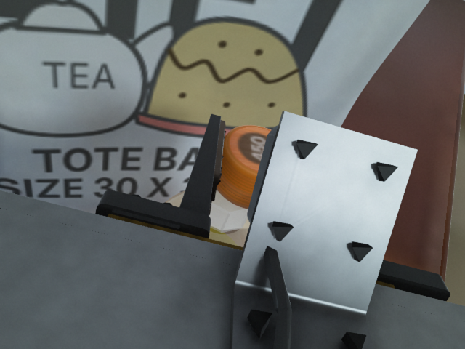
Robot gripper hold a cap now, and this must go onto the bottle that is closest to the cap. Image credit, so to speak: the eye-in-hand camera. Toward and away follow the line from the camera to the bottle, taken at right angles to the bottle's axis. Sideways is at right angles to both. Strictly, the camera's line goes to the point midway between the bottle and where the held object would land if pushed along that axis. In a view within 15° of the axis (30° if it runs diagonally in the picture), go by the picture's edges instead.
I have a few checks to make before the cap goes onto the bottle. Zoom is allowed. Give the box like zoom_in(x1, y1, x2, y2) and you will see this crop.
zoom_in(180, 150, 310, 280)
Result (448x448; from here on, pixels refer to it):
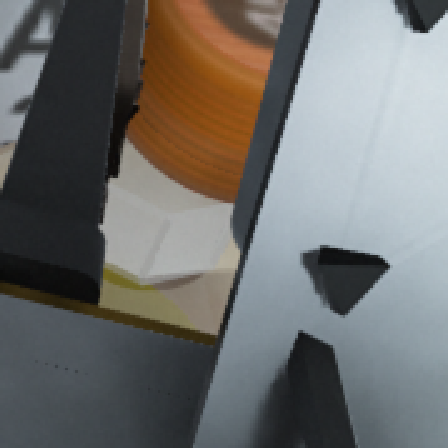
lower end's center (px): [233, 106]
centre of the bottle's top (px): [172, 133]
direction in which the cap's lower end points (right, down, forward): [-0.27, 0.67, 0.69]
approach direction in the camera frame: [-0.25, 0.59, 0.77]
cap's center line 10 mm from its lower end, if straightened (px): [256, 57]
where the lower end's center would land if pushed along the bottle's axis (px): [219, 135]
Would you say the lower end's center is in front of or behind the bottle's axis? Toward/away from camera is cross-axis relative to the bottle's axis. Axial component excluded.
behind
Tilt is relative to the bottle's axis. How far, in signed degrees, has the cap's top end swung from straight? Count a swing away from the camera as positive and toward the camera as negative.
+6°
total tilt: 6°
